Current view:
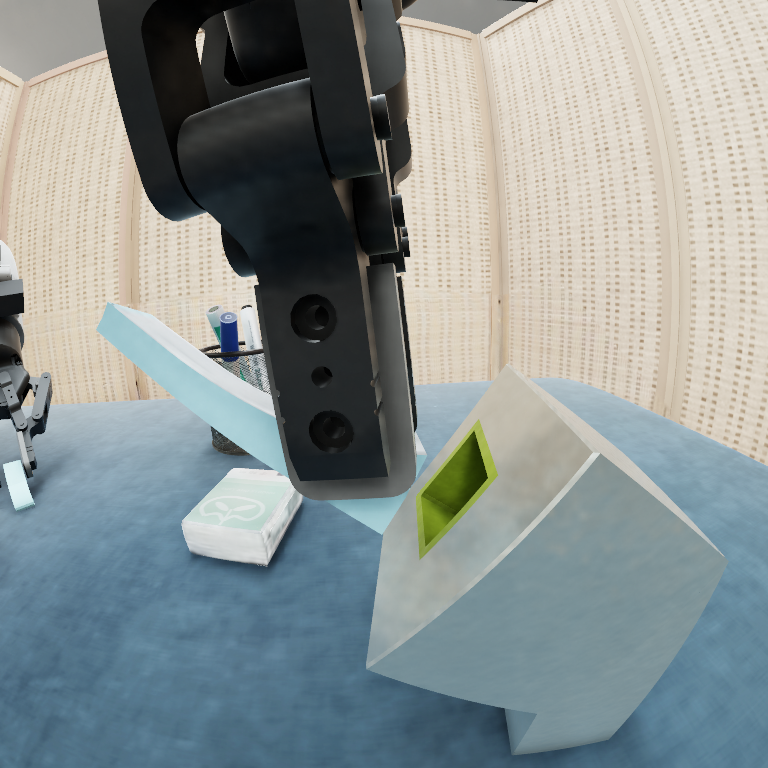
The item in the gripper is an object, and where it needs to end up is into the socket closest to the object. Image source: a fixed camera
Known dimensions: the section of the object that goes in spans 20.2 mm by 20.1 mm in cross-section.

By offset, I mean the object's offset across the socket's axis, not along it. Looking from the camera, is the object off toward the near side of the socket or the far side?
Near side
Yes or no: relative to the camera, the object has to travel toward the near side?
No
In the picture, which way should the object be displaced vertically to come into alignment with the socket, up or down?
Up
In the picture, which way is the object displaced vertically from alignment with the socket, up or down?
Down
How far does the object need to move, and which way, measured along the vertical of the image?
5.0 mm toward the top
